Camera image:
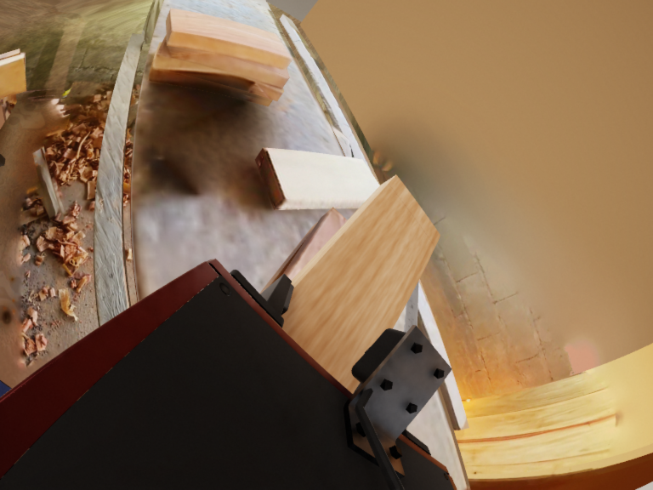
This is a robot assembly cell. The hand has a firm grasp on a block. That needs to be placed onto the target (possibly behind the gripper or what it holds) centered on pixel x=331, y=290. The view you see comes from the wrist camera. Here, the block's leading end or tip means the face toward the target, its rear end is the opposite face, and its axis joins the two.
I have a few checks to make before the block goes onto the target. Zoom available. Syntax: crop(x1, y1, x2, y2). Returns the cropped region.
crop(170, 100, 560, 490)
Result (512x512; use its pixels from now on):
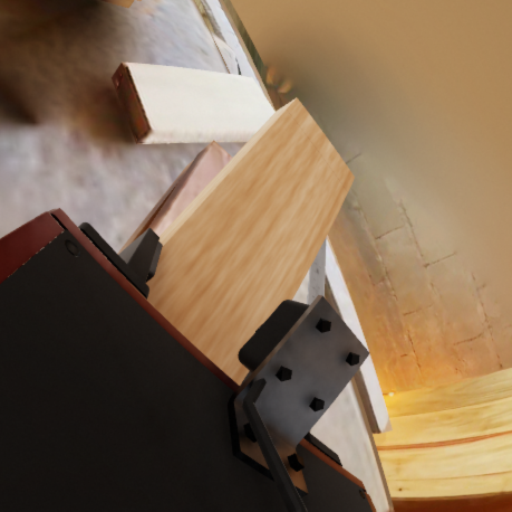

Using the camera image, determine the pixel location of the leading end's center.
(243, 237)

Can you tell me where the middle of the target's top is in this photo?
(211, 249)

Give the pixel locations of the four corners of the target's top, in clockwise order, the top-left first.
(213, 139), (281, 203), (208, 396), (95, 322)

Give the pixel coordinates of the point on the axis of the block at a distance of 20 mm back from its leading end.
(265, 230)

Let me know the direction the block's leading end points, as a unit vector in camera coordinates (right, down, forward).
[-0.54, 0.29, 0.79]

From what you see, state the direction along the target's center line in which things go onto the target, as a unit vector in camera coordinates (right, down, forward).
[-0.58, 0.43, 0.69]

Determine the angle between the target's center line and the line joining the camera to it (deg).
42°

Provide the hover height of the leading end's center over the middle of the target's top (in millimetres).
33 mm

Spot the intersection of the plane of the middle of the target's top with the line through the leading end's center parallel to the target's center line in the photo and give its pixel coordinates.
(209, 255)

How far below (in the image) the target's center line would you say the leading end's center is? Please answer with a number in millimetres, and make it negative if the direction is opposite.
+3

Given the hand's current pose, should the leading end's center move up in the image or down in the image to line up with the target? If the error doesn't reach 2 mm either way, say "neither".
up

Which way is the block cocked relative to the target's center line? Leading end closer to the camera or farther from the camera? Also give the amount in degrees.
farther, 8°

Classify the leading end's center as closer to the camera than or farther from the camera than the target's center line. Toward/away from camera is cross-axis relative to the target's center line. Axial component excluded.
closer

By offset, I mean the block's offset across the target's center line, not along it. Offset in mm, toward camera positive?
4 mm

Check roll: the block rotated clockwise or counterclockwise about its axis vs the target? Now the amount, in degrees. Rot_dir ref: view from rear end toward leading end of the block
clockwise, 8°

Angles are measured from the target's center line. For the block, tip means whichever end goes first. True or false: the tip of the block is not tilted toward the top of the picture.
False
